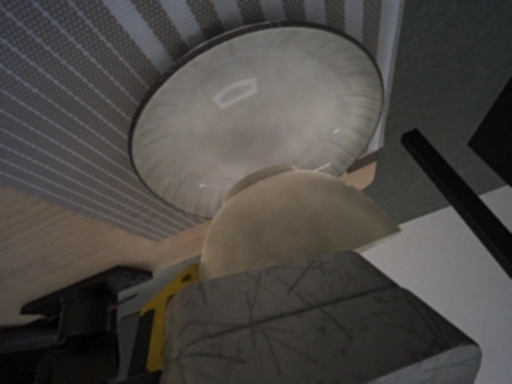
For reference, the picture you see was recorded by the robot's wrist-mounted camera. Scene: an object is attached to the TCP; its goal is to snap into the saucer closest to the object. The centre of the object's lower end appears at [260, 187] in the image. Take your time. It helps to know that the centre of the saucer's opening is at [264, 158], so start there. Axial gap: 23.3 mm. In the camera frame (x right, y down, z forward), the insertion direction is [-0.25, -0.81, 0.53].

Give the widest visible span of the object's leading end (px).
80
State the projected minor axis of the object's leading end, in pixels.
33
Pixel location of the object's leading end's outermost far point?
[265, 201]
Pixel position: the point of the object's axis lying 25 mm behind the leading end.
[275, 218]
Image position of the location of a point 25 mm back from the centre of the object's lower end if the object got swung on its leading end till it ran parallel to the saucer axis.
[270, 218]
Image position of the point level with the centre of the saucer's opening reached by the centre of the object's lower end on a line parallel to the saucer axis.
[252, 163]
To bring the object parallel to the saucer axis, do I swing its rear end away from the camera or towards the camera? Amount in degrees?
9° towards
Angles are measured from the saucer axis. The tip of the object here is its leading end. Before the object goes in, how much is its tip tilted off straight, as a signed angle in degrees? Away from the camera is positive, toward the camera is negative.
-9°
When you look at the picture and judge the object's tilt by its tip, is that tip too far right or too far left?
The tip is too far left.
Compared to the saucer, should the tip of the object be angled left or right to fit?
Right.
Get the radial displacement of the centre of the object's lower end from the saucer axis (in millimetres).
9.6
